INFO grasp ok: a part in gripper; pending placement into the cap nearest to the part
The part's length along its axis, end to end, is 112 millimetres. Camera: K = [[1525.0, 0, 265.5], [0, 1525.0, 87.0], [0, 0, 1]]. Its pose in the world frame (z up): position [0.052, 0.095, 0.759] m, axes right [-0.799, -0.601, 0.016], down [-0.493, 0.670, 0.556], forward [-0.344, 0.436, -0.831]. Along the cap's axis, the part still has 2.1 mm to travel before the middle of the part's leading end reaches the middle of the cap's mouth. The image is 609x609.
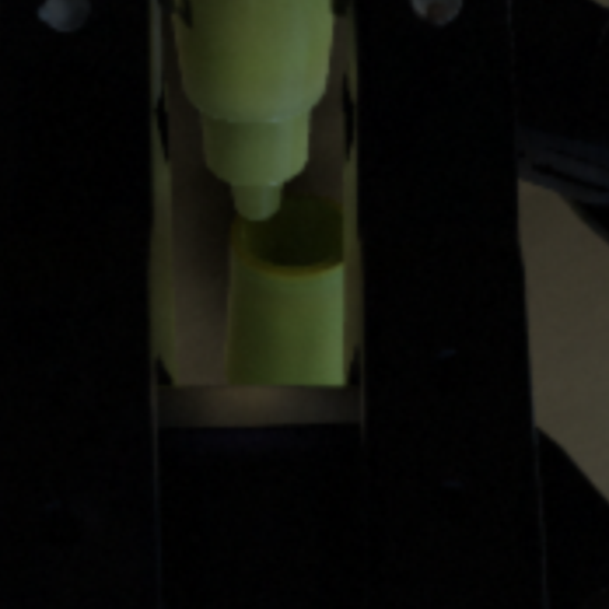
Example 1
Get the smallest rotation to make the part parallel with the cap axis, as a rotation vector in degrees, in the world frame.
[-1, 0, 1]

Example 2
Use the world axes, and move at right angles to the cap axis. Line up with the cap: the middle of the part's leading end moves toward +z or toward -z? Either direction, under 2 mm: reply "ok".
ok

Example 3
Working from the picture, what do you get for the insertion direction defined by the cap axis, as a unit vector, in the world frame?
[-0.62, 0.78, 0.00]

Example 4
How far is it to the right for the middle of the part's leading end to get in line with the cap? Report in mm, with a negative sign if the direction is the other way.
+4.5

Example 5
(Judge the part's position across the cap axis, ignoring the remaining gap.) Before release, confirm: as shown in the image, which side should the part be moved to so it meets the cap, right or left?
Right
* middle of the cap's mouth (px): (295, 231)
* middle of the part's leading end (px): (257, 219)
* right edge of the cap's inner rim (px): (349, 230)
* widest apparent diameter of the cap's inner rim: 107 px
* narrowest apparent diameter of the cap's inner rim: 68 px
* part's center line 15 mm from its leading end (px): (255, 114)
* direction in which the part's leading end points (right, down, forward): [0.01, 0.84, 0.55]
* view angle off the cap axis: 50.8°
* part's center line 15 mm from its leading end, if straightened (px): (254, 115)
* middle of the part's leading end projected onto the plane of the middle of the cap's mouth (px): (258, 233)
